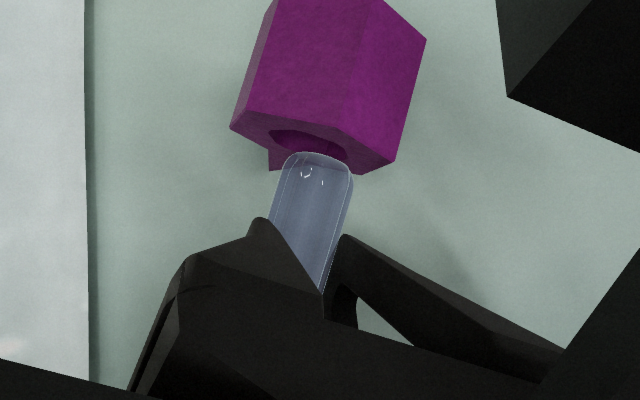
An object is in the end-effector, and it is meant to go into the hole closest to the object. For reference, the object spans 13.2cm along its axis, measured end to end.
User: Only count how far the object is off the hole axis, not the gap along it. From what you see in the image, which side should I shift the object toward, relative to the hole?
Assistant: The left
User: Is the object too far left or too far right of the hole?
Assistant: right
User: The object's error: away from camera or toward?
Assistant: Away from the camera.
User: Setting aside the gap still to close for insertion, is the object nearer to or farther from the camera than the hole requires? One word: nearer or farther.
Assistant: farther
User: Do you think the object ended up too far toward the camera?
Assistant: No
